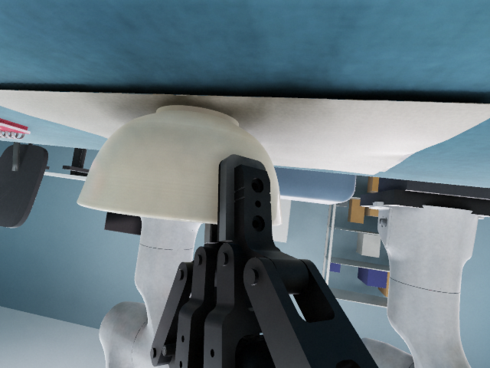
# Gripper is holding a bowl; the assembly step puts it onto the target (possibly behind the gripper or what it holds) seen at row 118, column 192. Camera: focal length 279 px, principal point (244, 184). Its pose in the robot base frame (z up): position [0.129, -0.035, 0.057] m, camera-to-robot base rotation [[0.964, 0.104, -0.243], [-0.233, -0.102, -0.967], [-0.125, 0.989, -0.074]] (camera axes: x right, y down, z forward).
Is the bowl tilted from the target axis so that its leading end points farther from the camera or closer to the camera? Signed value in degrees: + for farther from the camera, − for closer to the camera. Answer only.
-0.6

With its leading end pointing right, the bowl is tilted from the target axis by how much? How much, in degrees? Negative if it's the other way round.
-0.8

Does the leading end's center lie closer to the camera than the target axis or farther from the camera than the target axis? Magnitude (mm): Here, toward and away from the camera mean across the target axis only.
Can't tell exactly from this view: somewhere between 11.0 mm closer and 0.0 mm. I'd look again from closer, or from another side.

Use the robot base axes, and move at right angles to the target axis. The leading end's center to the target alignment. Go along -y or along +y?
-y

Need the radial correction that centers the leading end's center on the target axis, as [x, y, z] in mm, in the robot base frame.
[-5.5, -2.6, 0.0]

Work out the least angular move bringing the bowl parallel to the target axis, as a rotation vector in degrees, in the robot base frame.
[-1, 0, 0]

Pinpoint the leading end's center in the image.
(198, 119)

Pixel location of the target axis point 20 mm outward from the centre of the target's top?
(188, 149)

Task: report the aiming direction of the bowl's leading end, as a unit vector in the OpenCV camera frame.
[0.11, -0.99, 0.06]

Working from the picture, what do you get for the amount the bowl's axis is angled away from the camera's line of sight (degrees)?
75.0°

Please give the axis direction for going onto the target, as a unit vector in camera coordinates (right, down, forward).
[0.12, -0.99, 0.07]

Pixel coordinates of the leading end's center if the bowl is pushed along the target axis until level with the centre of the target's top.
(198, 117)

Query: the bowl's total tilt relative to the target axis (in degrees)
1.1°
